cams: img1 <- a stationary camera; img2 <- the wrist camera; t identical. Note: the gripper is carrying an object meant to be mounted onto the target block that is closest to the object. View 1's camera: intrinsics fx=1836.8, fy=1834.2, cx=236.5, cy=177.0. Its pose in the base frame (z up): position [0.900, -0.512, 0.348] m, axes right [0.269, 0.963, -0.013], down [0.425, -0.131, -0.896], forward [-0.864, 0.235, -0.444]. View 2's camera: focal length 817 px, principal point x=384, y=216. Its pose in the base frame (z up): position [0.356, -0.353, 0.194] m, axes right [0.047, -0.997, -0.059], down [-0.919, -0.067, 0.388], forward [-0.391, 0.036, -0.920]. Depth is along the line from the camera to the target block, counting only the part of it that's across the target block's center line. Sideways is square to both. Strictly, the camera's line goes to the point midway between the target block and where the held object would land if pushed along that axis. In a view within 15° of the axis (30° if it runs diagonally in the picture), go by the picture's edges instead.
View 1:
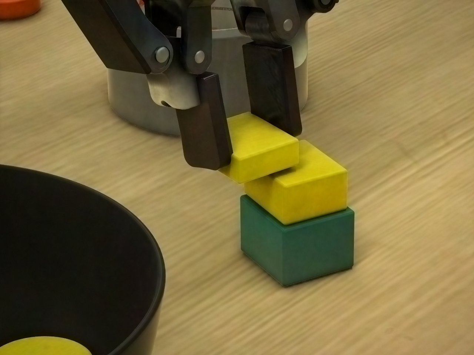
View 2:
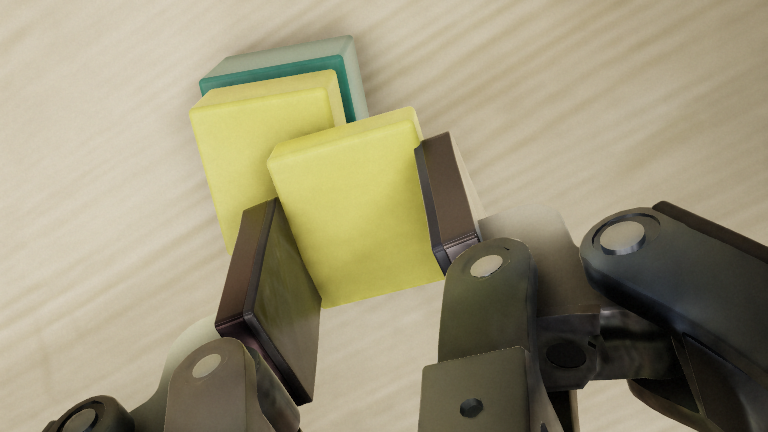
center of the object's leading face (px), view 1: x=244, y=160
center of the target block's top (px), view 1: x=295, y=161
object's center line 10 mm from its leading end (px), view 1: x=244, y=136
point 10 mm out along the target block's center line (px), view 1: x=295, y=137
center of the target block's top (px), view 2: x=274, y=176
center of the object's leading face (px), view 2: x=368, y=199
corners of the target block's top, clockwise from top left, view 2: x=184, y=109, x=326, y=86, x=358, y=240, x=226, y=259
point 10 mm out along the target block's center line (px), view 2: x=264, y=195
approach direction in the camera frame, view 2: [0.06, -0.39, 0.92]
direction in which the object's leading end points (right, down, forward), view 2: [0.05, -0.38, 0.92]
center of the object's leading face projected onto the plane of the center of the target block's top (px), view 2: x=369, y=195
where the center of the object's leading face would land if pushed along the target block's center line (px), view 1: x=244, y=165

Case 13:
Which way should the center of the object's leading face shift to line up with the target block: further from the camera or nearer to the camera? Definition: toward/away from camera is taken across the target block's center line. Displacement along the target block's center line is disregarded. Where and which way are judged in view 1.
further

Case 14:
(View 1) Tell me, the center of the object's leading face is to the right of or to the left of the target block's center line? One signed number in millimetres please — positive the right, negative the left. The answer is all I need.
-19.1

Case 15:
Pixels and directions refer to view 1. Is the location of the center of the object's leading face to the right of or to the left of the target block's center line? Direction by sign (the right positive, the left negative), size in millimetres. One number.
-19.1

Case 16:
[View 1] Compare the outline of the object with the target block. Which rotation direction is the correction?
Clockwise

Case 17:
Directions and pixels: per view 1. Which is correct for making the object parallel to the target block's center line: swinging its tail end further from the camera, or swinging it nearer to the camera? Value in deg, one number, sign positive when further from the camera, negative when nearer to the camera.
1

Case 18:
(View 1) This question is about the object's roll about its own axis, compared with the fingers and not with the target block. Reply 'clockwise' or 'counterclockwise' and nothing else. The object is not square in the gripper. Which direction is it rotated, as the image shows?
clockwise

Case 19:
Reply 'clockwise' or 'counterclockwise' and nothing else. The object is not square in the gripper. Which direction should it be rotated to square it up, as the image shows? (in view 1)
counterclockwise
